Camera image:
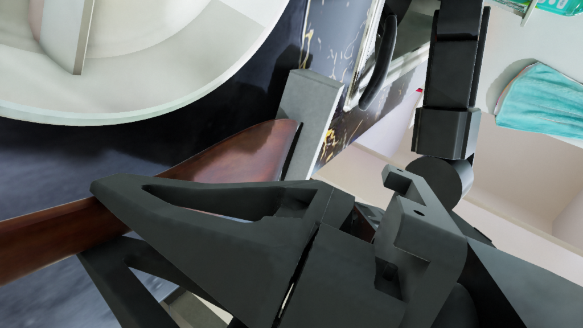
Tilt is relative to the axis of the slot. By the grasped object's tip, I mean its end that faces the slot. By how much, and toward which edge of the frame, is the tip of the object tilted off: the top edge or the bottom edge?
9° toward the bottom edge

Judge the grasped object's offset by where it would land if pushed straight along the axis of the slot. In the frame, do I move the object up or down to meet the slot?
down

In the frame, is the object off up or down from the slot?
up

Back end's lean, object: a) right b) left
b
